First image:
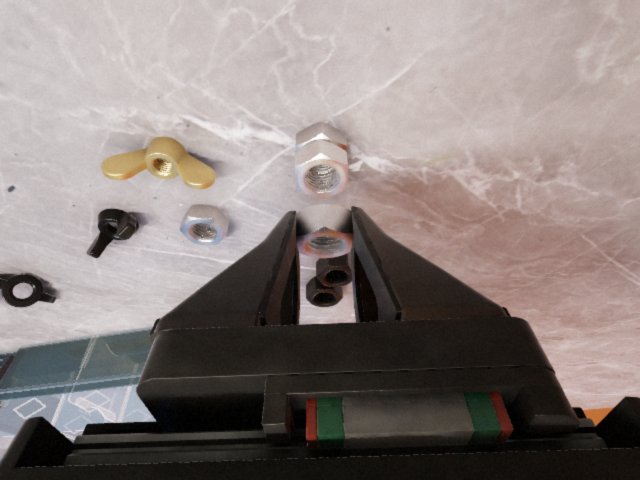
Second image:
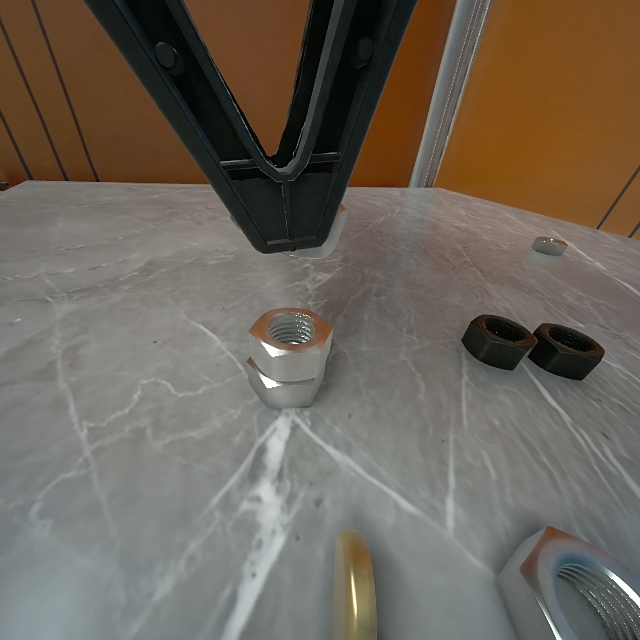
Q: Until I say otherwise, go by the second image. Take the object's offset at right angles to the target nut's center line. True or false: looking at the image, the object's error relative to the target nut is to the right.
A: False
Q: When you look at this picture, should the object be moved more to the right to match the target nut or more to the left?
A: right
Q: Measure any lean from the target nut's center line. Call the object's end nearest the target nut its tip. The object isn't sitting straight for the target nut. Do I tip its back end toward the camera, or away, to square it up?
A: Toward
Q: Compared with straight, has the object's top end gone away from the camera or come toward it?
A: Away
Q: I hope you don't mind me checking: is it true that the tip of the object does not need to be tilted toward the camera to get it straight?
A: Yes
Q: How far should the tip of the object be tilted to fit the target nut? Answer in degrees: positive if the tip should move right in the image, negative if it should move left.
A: +14°
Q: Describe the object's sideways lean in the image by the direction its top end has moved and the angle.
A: Right, 14°
